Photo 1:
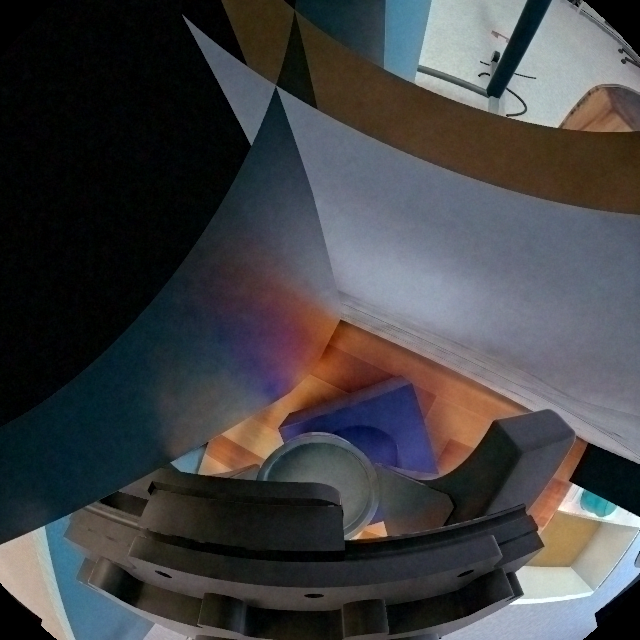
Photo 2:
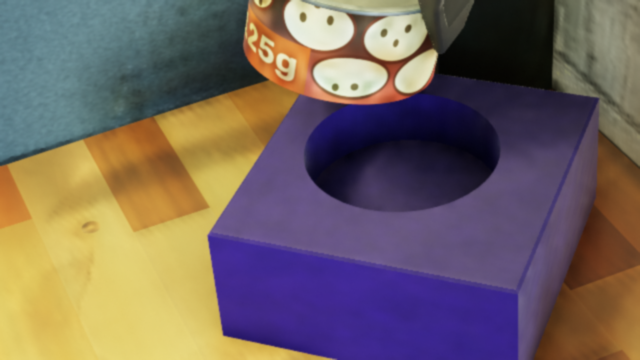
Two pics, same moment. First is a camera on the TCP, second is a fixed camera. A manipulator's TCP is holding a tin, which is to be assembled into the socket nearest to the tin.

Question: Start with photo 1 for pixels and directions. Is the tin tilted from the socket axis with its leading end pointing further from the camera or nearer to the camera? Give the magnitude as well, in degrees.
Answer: further, 13°
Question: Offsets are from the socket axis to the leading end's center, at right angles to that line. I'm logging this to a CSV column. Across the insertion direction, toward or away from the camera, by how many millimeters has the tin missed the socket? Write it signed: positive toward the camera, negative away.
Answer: 1.5
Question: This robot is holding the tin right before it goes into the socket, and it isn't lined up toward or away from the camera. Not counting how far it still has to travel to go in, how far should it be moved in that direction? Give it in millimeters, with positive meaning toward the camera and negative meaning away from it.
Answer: -1.5 mm
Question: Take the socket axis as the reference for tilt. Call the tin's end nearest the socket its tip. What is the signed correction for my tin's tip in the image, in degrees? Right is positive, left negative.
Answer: 5°
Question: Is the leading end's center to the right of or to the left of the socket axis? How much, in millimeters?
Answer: left, 26.2 mm
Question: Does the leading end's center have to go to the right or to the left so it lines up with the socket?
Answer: right
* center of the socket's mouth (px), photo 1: [357, 466]
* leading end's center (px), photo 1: [317, 478]
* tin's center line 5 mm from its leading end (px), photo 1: [317, 481]
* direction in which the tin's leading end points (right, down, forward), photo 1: [-0.01, 0.27, 0.96]
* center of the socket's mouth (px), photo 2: [401, 149]
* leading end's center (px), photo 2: [339, 56]
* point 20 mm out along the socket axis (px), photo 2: [398, 98]
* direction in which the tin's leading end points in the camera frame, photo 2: [-0.14, 0.84, 0.53]
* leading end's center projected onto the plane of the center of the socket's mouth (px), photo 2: [344, 119]
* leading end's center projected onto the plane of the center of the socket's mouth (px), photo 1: [320, 462]
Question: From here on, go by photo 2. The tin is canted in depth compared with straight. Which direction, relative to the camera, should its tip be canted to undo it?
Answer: Away from the camera
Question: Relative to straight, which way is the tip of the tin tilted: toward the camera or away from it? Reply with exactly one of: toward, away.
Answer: toward
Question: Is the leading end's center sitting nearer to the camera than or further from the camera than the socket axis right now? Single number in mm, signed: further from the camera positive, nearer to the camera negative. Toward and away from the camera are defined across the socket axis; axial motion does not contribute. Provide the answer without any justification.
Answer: +19.2
